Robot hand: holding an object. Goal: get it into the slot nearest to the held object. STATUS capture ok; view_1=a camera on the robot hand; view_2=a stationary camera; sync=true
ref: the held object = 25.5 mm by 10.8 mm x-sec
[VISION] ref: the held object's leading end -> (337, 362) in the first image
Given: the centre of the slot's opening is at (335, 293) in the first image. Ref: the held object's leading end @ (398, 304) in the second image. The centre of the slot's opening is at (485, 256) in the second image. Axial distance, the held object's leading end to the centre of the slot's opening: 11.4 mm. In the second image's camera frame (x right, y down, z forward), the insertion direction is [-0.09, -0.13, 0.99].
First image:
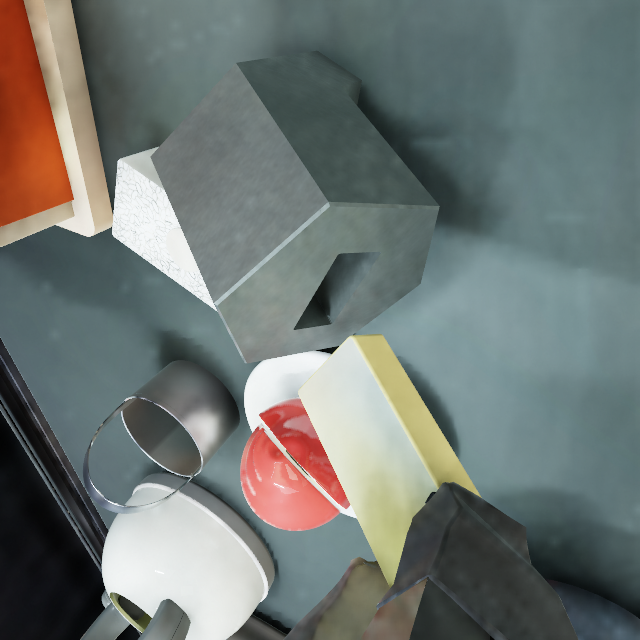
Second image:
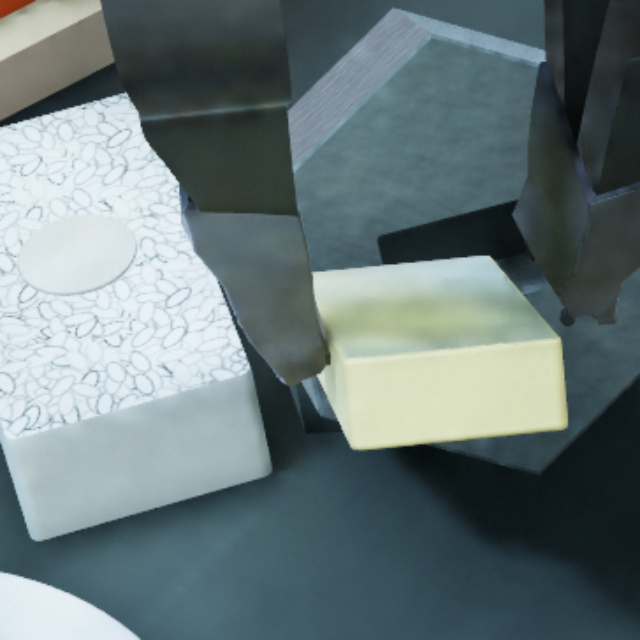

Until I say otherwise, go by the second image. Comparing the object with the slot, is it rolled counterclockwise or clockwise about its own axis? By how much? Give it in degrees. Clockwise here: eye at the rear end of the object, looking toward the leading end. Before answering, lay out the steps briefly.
Across its leading end, its midline runs from (302, 314) to (494, 294)
Matched to the slot, that would run from (304, 328) to (491, 280)
So it's rolled about 9° clockwise
Answer: Clockwise, 9°
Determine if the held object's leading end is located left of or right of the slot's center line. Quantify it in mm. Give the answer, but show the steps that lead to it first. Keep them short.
Leading end at (398, 304), slot at (485, 256)
Gap along the axis ≈ 11.4 mm
Pushed straight in, it lands at (389, 293)
Its miss has a component of 95.8 px left
Scale that way ≈ 7.41 px/mm
Offset = 95.8 / 7.41 = 12.9 mm
Answer: Left, 12.9 mm
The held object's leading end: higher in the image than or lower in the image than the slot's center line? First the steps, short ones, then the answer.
Leading end at (398, 304), slot at (485, 256)
Gap along the axis ≈ 11.4 mm
Pushed straight in, it lands at (389, 293)
Its miss has a component of 35.8 px down in the image
Scale that way ≈ 7.41 px/mm
Offset = 35.8 / 7.41 = 4.8 mm
Answer: Lower
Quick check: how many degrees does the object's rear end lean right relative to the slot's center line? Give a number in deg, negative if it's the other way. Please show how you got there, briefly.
Leading end at (398, 304)
50 mm back along its center line: (434, 360)
If it were straight, that would be at (441, 359)
The difference has a component of 6.1 px left
At about 8.21 px/mm, that's 6.1 / 8.21 = 0.7 mm
Its rear end leans asin(0.7 / 50) = 1° that way, so its leading end points right
Answer: -1
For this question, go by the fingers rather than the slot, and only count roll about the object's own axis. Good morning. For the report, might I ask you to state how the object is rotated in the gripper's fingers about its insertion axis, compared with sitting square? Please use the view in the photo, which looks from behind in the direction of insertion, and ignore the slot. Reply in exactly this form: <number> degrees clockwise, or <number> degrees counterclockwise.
2 degrees clockwise
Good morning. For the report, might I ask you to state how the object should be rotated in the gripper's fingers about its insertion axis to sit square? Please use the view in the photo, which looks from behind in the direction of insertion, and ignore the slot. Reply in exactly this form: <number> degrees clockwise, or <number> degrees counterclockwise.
2 degrees counterclockwise
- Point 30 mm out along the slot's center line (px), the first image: (398, 399)
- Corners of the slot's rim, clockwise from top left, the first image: (338, 253), (381, 251), (332, 324), (292, 330)
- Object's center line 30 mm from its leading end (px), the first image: (397, 473)
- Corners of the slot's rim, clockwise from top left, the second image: (375, 236), (572, 185), (594, 275), (398, 327)
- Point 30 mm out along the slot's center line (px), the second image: (514, 285)
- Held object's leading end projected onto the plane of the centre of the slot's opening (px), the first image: (317, 326)
